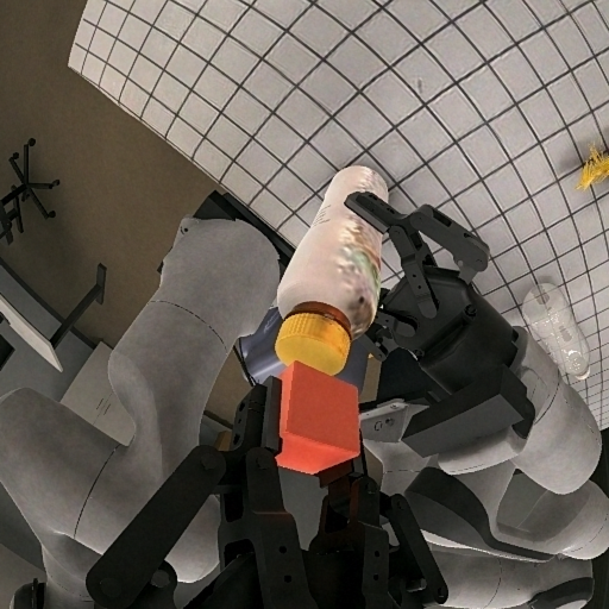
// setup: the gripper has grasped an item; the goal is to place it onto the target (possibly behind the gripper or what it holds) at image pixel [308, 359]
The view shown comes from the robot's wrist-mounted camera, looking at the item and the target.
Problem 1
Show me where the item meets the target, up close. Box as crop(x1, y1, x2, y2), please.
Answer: crop(200, 280, 420, 500)
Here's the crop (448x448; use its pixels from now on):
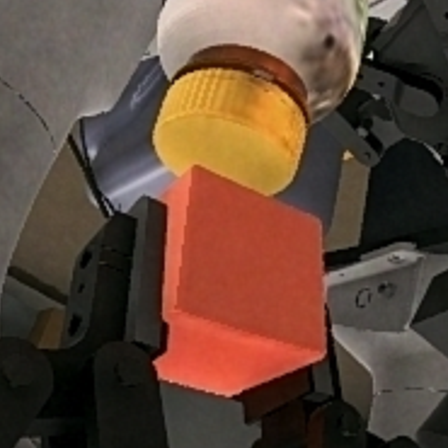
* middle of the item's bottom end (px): (218,226)
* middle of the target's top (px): (221,161)
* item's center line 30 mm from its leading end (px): (208,341)
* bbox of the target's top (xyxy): [152, 114, 292, 200]
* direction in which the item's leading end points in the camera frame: [0.07, -0.64, 0.77]
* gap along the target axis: 19.0 mm
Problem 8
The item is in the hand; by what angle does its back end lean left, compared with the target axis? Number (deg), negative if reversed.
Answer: -10
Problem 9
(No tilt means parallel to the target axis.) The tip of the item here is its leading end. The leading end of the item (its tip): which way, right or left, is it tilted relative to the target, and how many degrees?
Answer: Left, 10°
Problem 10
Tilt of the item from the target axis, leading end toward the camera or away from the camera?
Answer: away
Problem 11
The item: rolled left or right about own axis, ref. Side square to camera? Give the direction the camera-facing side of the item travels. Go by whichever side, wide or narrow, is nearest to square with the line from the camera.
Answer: right
